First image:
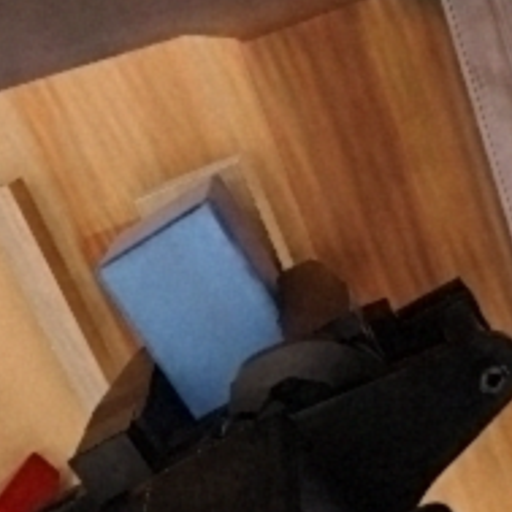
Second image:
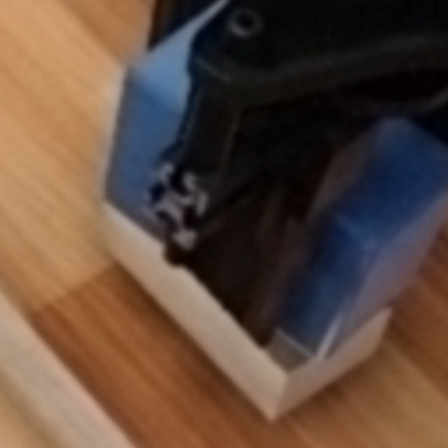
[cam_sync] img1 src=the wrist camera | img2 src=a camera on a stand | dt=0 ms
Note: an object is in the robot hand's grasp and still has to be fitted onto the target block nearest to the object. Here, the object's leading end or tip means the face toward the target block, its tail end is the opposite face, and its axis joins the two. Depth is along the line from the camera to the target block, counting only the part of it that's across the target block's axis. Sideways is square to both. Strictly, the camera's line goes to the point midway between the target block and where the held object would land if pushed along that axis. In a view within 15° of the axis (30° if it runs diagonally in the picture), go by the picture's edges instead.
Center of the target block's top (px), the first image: x=233, y=290
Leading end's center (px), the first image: x=231, y=304
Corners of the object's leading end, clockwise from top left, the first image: x=115, y=234, x=218, y=171, x=342, y=371, x=243, y=425
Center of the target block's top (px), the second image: x=245, y=243
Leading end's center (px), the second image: x=252, y=242
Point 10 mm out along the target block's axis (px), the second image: x=254, y=205
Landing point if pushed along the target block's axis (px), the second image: x=249, y=254
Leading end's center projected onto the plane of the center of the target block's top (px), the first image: x=233, y=300
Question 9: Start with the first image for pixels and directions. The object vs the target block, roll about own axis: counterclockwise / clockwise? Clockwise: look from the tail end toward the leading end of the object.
Counterclockwise
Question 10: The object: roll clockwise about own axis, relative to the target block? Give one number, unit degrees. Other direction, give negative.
-9
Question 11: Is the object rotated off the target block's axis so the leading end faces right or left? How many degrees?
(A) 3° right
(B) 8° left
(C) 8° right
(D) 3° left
D
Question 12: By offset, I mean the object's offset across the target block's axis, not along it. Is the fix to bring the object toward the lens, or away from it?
Toward the lens, 3 mm.
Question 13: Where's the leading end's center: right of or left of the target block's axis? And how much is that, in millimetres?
1 mm right
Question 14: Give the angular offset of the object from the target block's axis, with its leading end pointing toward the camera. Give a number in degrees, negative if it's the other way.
-5
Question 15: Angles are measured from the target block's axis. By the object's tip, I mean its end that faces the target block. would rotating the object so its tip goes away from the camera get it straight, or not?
no
